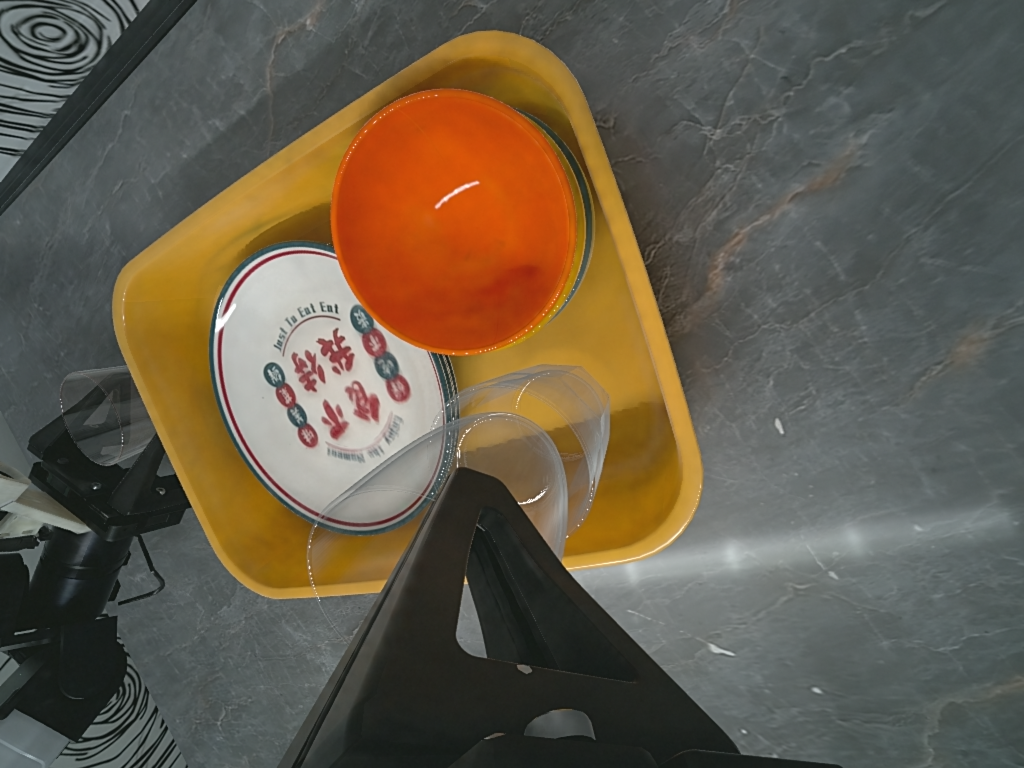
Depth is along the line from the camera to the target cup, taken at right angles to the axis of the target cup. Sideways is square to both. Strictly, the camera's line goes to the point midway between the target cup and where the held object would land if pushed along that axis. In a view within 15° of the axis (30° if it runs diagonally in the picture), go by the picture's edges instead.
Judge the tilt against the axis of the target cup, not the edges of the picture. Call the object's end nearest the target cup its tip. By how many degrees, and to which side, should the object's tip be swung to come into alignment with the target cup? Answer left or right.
6 degrees, right
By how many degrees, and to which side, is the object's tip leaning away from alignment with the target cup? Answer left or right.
6 degrees, left
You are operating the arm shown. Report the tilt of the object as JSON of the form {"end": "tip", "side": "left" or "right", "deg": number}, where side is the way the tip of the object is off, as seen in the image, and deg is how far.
{"end": "tip", "side": "left", "deg": 6}
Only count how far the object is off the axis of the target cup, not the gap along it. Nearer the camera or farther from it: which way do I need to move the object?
Farther from it.
